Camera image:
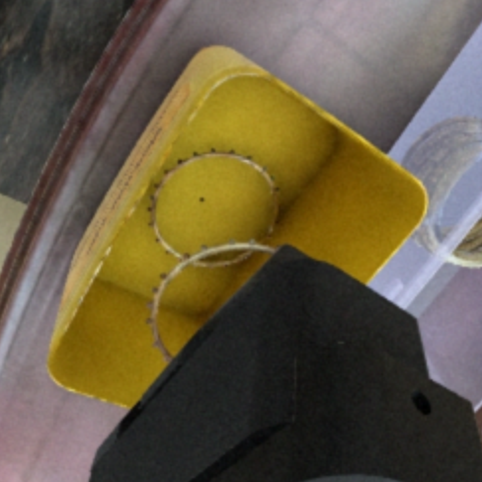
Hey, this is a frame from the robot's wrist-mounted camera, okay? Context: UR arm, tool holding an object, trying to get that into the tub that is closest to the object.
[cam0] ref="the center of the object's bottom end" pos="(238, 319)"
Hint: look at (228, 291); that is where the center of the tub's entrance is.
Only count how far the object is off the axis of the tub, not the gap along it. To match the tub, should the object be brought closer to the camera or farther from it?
Closer
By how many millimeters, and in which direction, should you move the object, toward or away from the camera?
5 mm toward the camera
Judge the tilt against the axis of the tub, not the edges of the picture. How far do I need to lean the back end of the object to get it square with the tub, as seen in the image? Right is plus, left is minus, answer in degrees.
6°
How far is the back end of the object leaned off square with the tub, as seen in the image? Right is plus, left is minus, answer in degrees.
-6°
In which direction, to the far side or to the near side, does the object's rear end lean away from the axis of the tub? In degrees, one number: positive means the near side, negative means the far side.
5
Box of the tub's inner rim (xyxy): [40, 54, 436, 432]
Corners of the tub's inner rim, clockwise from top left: (235, 54), (436, 199), (227, 432), (40, 377)
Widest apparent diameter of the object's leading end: 183 px
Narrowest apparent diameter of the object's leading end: 148 px
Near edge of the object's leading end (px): (218, 239)
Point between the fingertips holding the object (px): (297, 262)
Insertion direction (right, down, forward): [-0.25, -0.60, 0.76]
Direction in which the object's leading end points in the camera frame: [-0.14, -0.55, 0.82]
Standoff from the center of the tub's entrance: 8 mm
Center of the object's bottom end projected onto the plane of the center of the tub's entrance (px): (234, 303)
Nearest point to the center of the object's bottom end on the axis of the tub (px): (232, 307)
